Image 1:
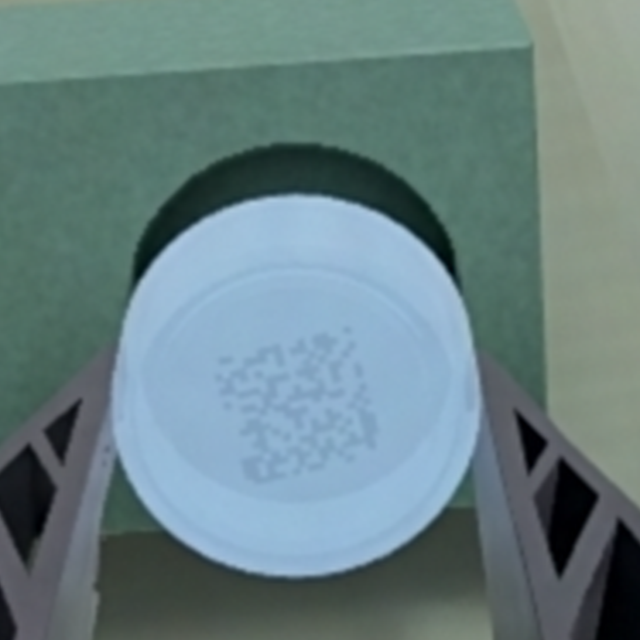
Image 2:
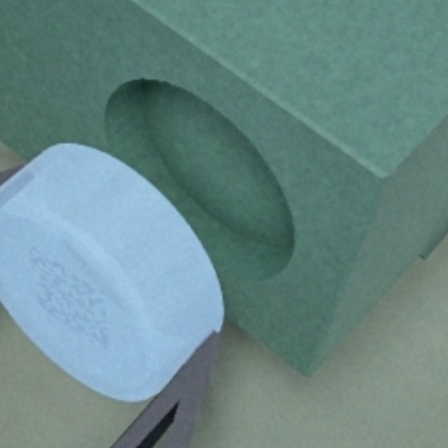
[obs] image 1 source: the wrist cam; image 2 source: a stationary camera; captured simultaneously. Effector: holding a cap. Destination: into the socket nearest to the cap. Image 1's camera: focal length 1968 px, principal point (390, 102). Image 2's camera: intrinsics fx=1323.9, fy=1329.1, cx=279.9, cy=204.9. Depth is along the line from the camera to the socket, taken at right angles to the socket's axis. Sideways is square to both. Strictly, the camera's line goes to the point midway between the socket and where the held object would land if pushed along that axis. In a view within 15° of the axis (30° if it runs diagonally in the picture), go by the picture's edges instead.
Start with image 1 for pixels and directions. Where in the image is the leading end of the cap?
(296, 359)
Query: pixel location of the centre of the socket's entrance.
(295, 300)
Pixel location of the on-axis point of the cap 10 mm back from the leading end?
(296, 405)
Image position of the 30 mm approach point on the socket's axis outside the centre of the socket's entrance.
(296, 435)
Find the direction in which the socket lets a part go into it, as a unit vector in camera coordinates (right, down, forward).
[-0.05, -0.29, 0.96]
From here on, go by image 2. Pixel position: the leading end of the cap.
(127, 247)
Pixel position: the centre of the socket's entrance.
(196, 183)
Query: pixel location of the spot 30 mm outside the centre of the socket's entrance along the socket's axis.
(40, 324)
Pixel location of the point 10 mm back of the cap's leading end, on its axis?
(74, 294)
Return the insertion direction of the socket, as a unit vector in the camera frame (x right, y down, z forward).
[0.60, -0.59, 0.54]
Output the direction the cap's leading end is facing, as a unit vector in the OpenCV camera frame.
[0.61, -0.57, 0.55]
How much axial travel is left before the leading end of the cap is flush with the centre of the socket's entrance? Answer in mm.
14 mm
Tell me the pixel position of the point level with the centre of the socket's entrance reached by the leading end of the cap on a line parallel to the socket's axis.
(196, 184)
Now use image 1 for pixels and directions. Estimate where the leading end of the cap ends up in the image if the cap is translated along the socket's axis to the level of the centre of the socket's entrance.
(296, 301)
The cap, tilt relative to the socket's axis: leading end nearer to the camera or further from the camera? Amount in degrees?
0.7° further
